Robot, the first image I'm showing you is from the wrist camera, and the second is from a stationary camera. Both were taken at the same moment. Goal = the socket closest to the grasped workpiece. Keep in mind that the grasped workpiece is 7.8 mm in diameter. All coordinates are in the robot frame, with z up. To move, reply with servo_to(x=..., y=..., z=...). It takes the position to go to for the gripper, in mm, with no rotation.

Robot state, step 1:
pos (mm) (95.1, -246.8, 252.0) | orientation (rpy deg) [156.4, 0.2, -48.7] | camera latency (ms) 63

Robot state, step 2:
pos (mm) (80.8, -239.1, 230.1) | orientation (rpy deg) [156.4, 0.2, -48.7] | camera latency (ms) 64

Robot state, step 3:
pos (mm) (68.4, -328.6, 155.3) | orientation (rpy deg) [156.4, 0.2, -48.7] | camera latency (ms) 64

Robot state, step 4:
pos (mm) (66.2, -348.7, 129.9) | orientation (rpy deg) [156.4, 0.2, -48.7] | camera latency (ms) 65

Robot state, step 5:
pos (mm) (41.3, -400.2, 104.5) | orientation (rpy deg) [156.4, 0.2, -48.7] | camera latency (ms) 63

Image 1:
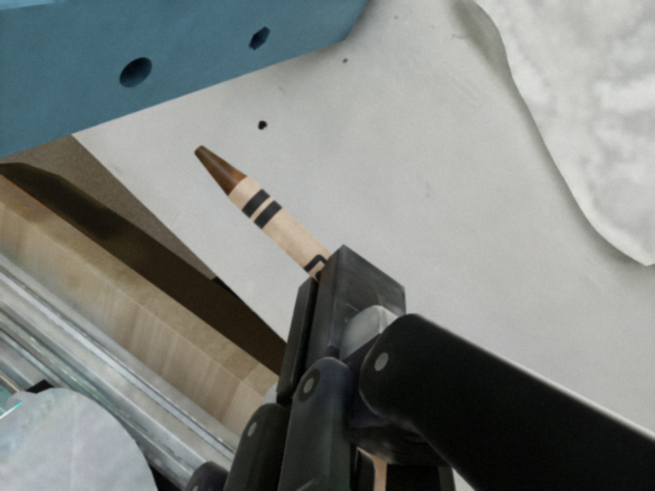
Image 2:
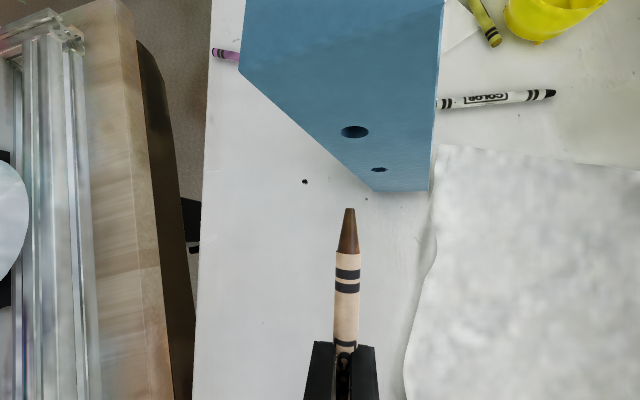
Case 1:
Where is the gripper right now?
(41.3, -400.2, 104.5)
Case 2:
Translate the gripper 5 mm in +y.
servo_to(x=41.3, y=-395.2, z=104.5)
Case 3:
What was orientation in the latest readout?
[156.4, 0.2, -48.7]
